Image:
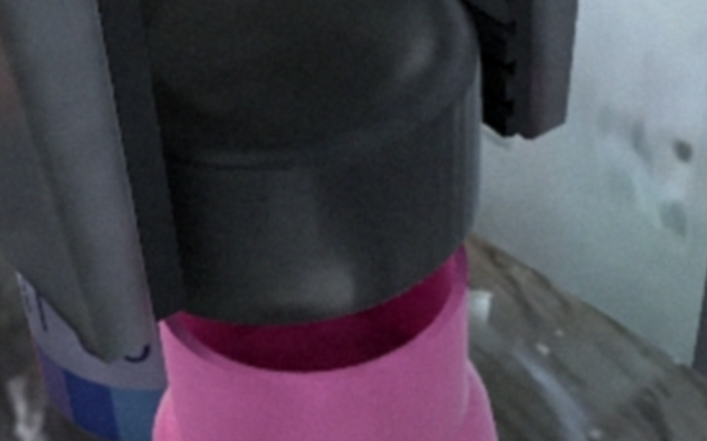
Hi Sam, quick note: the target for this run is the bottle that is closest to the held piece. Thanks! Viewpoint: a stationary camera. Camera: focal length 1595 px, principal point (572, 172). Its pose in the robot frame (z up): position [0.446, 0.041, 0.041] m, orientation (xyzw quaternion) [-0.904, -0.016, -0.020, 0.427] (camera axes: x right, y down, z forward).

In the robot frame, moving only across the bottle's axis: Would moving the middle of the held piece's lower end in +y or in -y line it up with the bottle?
-y

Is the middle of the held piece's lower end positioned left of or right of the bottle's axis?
Left

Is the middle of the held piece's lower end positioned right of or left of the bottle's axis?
Left

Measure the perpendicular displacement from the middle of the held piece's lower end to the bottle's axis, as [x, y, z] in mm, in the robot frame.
[3.0, -6.3, 0.0]

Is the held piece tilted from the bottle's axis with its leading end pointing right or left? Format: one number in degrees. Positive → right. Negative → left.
1

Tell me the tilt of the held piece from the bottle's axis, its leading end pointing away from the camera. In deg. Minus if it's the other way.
-1

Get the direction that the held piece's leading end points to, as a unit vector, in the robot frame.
[0.01, -0.01, -1.00]

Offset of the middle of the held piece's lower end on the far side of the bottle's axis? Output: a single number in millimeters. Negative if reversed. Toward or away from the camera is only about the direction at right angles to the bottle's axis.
7

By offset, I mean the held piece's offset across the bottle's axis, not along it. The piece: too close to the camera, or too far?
Too far

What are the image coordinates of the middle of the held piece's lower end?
(288, 192)

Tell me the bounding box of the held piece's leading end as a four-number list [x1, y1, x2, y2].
[89, 80, 481, 327]

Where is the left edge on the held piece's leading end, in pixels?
(87, 209)

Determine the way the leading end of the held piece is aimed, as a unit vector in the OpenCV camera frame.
[-0.04, 0.78, 0.62]

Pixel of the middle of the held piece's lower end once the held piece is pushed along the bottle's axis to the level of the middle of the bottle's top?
(290, 221)

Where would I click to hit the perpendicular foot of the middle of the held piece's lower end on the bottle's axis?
(310, 239)

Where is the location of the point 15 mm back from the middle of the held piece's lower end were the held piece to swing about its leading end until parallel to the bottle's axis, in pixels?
(276, 58)
